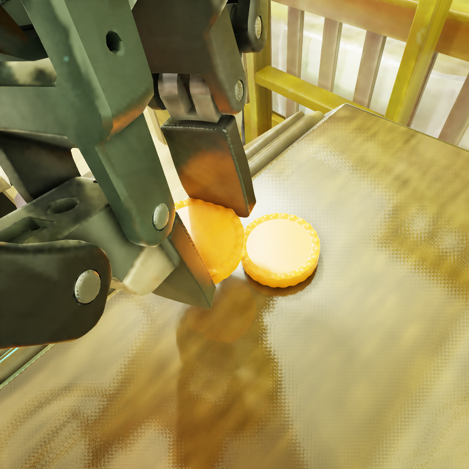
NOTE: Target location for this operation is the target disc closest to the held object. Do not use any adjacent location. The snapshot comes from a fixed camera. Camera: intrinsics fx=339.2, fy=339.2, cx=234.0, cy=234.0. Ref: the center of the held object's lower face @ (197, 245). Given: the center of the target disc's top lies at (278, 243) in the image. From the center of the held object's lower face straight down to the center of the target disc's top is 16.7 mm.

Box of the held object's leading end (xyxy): [150, 209, 243, 288]
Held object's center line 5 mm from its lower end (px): (196, 238)
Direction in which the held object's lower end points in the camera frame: [-0.01, 0.55, 0.84]
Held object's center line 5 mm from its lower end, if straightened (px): (194, 237)
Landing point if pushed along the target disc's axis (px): (206, 270)
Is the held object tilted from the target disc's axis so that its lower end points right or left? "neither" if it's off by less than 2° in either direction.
Left
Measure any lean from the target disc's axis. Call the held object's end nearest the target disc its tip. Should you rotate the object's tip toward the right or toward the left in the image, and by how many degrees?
Toward the right, 6°
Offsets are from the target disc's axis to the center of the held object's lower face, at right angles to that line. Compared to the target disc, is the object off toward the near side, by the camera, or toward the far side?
Toward the near side, 6.5 mm.
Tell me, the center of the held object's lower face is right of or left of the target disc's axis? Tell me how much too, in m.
Left, 0.0293 m
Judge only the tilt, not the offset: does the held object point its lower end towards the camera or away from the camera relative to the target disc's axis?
Away
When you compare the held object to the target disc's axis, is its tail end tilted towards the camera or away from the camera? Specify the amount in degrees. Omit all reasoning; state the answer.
Towards, 4°
